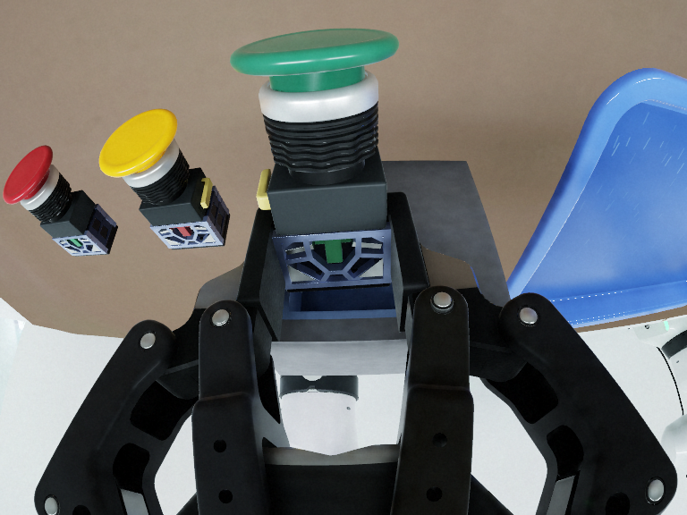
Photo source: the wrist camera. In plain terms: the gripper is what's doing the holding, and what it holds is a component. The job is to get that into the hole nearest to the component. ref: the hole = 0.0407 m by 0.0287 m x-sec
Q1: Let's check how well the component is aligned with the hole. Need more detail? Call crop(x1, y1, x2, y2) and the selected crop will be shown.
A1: crop(100, 0, 500, 400)
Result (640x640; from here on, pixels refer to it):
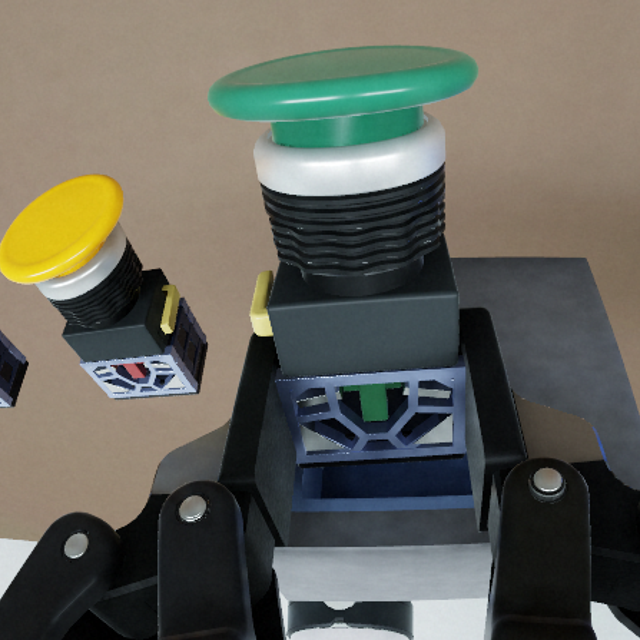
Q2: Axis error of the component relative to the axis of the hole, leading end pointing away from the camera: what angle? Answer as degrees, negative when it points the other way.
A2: -11
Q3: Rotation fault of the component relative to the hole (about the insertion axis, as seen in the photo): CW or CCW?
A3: CCW
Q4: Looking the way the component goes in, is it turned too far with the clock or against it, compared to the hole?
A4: Against it
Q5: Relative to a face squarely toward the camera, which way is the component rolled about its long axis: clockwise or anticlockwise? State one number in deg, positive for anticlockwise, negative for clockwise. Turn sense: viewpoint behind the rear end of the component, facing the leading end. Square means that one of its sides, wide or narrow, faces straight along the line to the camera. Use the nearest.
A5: -4
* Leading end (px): [380, 428]
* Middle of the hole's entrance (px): [393, 441]
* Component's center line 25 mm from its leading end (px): [370, 337]
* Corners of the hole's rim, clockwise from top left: [310, 394], [475, 388], [487, 494], [300, 499]
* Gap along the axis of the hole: 5.4 mm
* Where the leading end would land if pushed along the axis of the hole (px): [382, 441]
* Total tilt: 11 degrees
